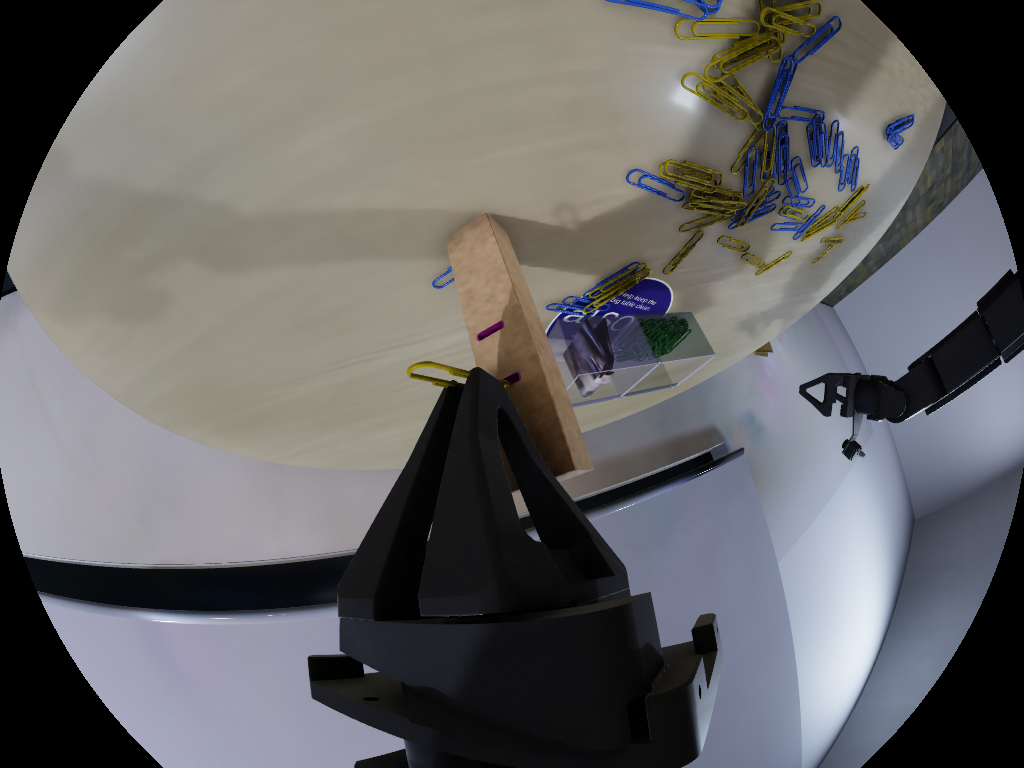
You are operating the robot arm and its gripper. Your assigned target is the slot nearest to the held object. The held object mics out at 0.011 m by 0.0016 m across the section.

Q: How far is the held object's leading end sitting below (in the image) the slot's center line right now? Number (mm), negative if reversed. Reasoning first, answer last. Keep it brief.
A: Leading end at (503, 389), slot at (505, 382)
Gap along the axis ≈ 0.1 mm
Pushed straight in, it lands at (503, 389)
Its miss has a component of 6.8 px down in the image
Scale that way ≈ 2.57 px/mm
Offset = 6.8 / 2.57 = 2.6 mm
Answer: 2.6

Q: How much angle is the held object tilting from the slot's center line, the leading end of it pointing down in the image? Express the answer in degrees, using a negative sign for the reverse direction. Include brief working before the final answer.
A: Leading end at (503, 389)
50 mm back along its center line: (409, 369)
If it were straight, that would be at (410, 353)
The difference has a component of 14.6 px down in the image
At about 3.61 px/mm, that's 14.6 / 3.61 = 4.0 mm
Its tail end leans asin(4.0 / 50) = 5° that way, so its leading end points up in the image
Answer: -5

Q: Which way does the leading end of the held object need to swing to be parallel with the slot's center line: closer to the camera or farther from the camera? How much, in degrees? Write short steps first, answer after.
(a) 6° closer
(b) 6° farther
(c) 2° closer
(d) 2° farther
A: If it were straight, the held object would be seen about 34° from end-on
It's seen about 32° from end-on
Its tail end leans 34 - 32 = 2° closer to the camera, so its leading end points farther from the camera
Answer: c
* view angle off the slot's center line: 34°
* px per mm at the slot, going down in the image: 2.6
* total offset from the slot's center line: 2.7 mm
